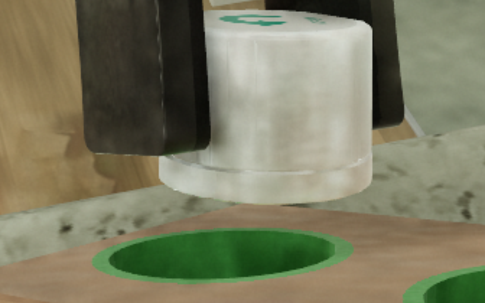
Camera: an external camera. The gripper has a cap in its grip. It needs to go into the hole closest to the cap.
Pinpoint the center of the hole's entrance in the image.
(222, 252)

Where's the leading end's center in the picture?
(265, 177)

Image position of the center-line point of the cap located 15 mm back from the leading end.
(267, 75)

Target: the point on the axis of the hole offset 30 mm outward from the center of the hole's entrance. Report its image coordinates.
(213, 40)

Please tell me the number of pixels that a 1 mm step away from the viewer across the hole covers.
1.5

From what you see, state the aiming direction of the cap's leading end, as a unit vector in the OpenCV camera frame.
[-0.02, 0.98, 0.18]

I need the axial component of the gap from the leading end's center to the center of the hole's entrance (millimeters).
9.6 mm

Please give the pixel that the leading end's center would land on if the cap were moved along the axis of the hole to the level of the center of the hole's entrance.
(267, 242)

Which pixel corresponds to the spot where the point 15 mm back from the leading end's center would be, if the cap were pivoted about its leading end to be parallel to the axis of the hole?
(260, 74)

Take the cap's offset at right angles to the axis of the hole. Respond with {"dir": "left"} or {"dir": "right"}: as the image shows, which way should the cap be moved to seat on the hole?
{"dir": "left"}

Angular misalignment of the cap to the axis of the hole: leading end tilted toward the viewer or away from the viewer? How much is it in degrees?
Away, 5°

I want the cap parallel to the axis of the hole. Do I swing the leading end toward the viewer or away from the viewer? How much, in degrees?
Toward, 5°

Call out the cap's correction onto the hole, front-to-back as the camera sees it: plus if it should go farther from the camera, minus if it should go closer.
-5.9 mm

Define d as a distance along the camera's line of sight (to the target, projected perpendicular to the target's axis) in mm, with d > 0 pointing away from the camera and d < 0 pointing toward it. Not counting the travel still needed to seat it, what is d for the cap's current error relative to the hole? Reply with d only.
5.9

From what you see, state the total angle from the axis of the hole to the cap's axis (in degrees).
7°
